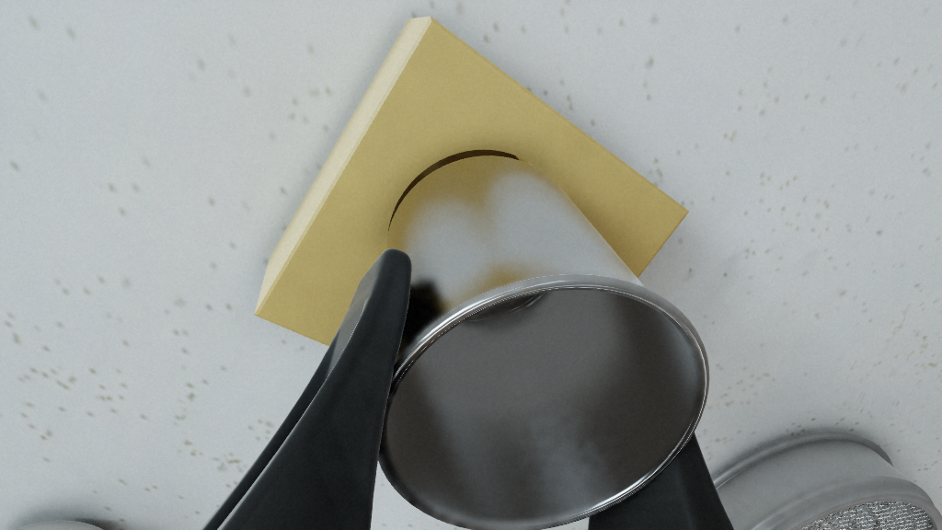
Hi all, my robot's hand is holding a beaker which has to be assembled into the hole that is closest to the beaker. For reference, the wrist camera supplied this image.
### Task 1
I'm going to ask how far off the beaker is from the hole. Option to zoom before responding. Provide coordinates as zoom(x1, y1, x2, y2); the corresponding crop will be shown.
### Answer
zoom(340, 50, 820, 530)
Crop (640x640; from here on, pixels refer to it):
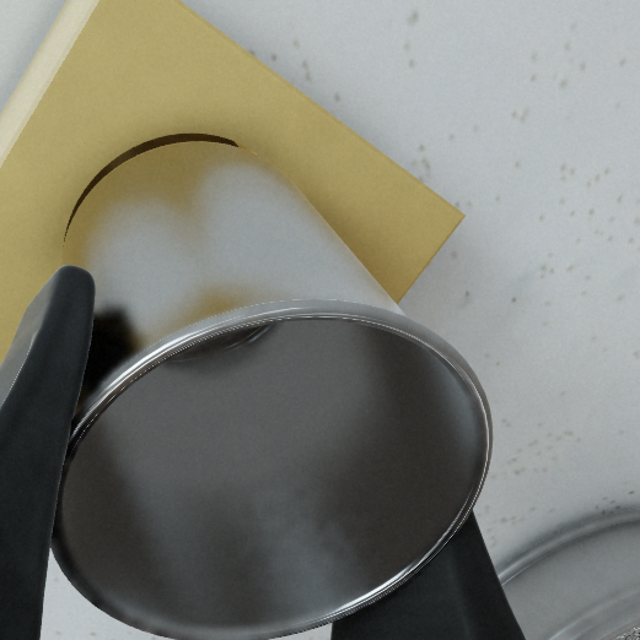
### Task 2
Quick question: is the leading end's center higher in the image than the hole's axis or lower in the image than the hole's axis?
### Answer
Higher
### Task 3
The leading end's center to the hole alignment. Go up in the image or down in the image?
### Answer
Down
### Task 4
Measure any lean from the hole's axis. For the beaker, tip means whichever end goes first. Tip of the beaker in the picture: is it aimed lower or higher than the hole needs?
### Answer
higher
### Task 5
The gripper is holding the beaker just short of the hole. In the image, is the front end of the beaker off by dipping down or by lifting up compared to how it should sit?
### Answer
up
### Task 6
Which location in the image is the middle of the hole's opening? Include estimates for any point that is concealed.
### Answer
(184, 254)
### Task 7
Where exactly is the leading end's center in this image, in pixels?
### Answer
(188, 258)
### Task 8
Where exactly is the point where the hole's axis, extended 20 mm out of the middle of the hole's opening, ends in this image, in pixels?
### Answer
(204, 283)
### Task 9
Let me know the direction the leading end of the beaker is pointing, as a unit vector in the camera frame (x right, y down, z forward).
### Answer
[-0.15, -0.49, 0.86]
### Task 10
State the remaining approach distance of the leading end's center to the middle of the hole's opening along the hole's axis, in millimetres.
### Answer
12.1 mm
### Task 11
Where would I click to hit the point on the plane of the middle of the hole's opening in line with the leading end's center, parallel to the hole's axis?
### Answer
(177, 242)
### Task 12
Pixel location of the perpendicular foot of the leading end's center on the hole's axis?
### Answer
(196, 271)
